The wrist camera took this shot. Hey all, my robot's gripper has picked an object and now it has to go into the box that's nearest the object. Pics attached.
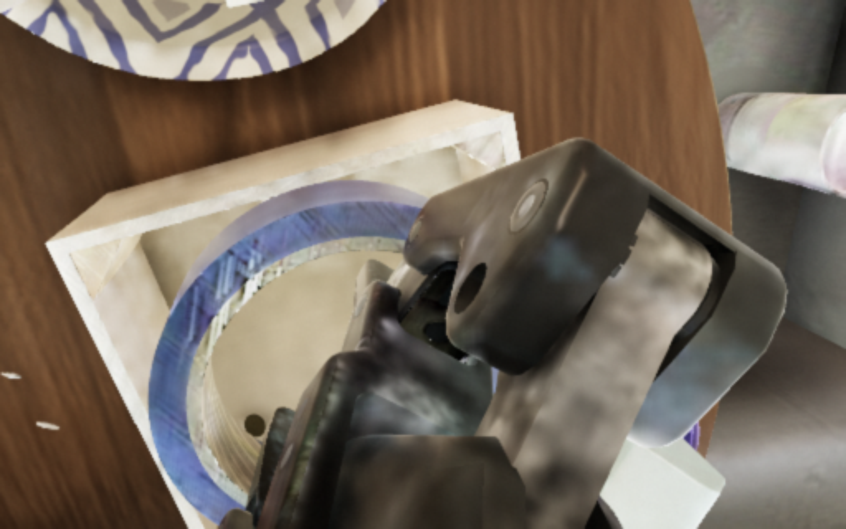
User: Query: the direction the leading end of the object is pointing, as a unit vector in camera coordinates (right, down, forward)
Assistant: [-0.24, -0.32, 0.92]
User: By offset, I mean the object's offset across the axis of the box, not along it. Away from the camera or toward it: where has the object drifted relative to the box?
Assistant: Toward it
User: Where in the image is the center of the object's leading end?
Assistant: (351, 351)
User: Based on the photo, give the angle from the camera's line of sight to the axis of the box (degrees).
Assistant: 30
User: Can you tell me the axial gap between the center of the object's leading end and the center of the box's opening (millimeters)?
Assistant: 14
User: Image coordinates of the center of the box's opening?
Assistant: (353, 373)
